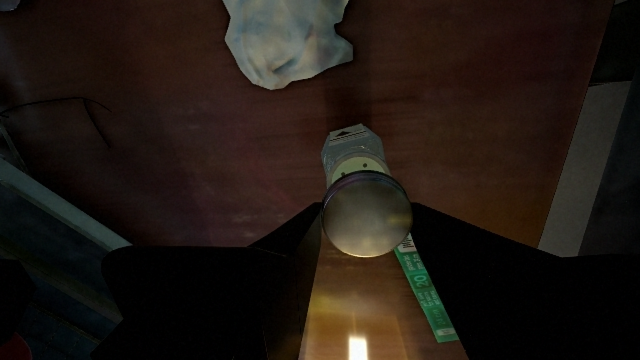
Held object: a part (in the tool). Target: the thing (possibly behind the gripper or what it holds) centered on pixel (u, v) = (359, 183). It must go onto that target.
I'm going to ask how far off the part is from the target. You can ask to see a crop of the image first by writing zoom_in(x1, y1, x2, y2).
zoom_in(250, 130, 420, 300)
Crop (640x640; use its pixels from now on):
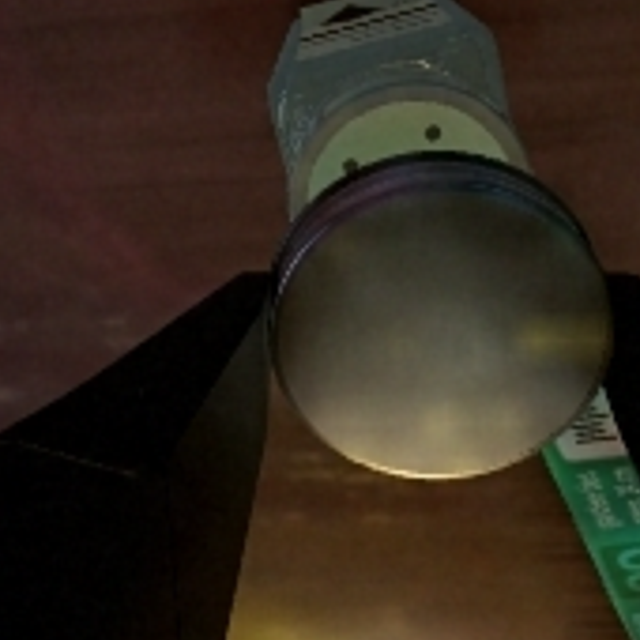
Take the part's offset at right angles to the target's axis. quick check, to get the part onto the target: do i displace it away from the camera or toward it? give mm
toward the camera, 6.9 mm
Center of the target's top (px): [411, 202]
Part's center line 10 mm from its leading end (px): [438, 342]
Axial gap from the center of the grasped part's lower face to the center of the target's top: 20.7 mm
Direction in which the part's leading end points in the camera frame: [0.08, -0.35, 0.93]
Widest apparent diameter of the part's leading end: 332 px
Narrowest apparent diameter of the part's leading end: 288 px
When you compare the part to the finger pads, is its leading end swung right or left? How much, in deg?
Right, 1°
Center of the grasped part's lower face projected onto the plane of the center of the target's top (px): [414, 241]
